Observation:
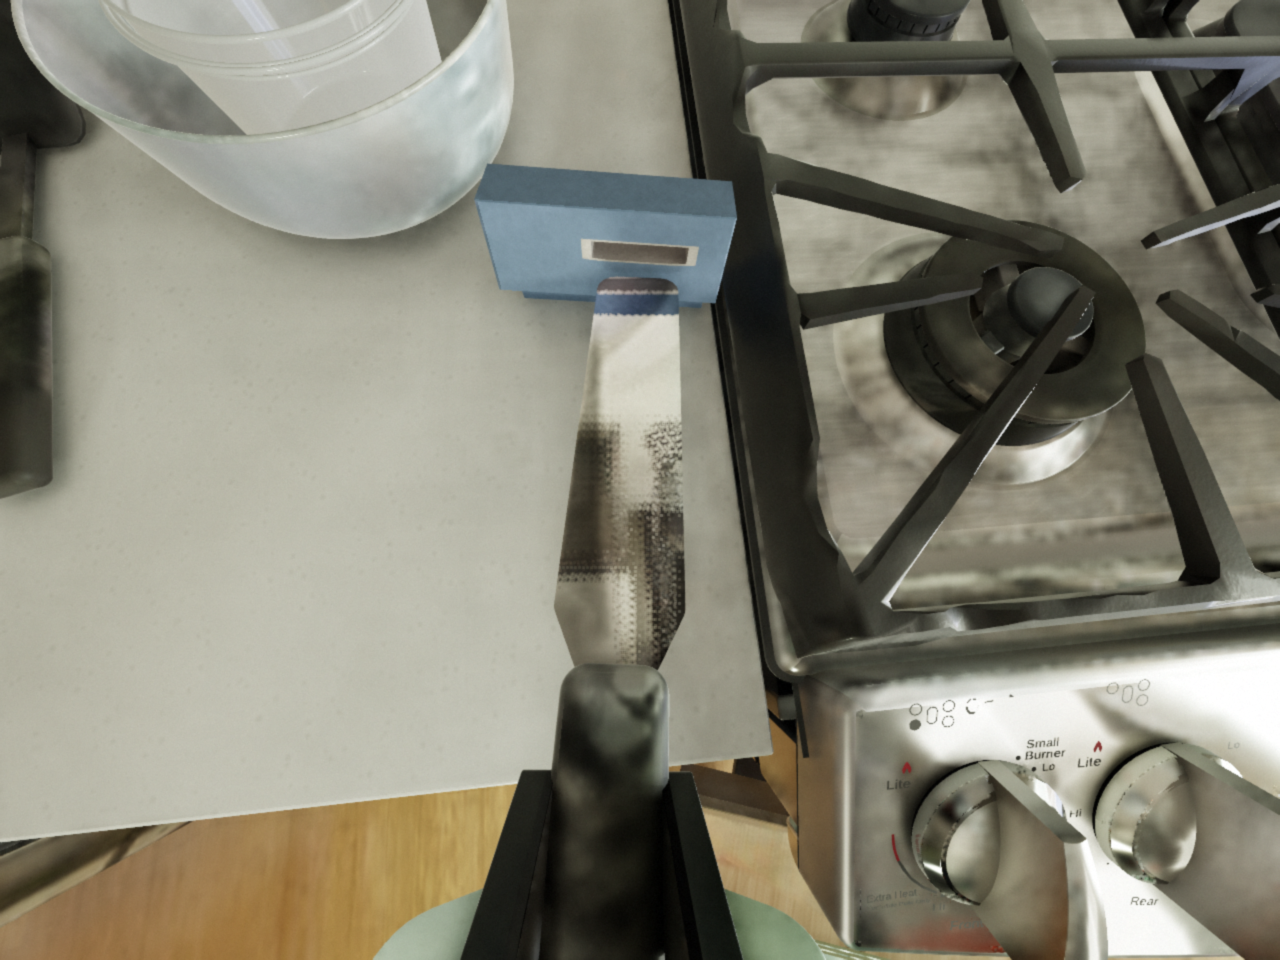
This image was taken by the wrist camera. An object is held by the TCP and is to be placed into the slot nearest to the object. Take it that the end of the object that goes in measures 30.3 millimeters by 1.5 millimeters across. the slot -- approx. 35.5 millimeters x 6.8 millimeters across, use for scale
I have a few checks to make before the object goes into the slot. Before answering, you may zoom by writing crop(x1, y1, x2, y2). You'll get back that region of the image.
crop(430, 210, 750, 530)
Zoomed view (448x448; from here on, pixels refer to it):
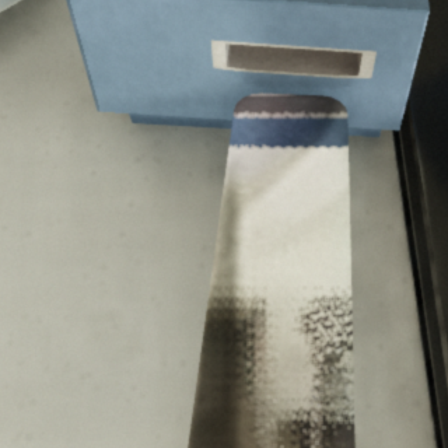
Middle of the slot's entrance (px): (293, 60)
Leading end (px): (291, 96)
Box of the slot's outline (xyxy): [225, 43, 362, 76]
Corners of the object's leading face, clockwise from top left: (247, 92), (336, 96), (336, 100), (247, 96)
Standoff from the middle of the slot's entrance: 4 mm
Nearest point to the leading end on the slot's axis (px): (293, 70)
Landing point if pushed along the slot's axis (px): (292, 86)
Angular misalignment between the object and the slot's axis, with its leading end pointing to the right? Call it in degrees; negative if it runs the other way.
0
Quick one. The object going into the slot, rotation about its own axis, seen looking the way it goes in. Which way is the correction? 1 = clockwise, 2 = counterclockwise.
1
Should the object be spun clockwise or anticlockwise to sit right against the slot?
clockwise
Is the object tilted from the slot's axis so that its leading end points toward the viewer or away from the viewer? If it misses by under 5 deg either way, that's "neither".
neither
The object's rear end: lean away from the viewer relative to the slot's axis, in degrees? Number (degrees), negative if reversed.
1
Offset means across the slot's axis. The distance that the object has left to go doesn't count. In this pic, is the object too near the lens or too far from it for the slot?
Too far
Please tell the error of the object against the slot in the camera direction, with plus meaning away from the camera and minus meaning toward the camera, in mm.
+7 mm
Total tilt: 1 deg
